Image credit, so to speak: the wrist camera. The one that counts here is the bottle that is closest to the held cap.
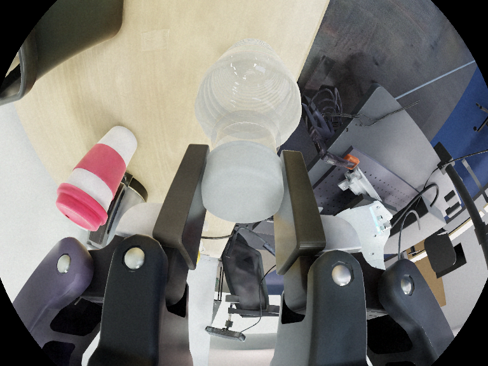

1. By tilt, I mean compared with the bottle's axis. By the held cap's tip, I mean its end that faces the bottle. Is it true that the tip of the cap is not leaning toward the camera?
Yes
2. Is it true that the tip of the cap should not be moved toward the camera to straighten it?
No
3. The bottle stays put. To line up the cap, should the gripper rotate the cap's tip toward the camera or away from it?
Rotate the tip 4° toward the camera.
